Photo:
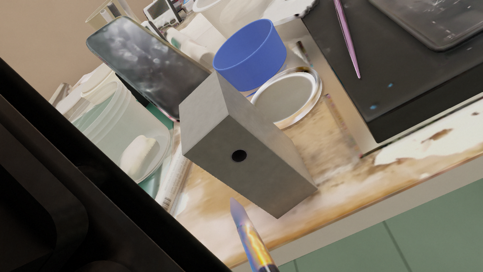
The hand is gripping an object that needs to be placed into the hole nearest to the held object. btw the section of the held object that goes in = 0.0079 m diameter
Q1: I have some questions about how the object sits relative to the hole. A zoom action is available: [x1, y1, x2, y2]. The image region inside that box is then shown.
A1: [140, 140, 270, 270]
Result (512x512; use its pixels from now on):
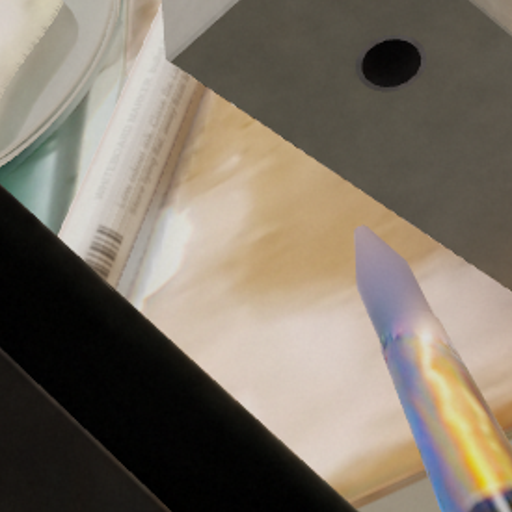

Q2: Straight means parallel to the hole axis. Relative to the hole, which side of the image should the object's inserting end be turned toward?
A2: Right

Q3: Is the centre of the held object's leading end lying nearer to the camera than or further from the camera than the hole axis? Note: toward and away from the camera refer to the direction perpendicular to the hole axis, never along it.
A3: further

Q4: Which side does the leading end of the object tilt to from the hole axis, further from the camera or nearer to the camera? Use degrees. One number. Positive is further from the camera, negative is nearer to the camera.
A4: 11

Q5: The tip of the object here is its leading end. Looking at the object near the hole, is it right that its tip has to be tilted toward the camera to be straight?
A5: Yes
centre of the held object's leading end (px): (361, 232)
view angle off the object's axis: 36°
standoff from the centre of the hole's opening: 28.0 mm
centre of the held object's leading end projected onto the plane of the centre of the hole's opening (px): (329, 91)
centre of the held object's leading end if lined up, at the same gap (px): (432, 201)
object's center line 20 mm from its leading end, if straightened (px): (390, 359)
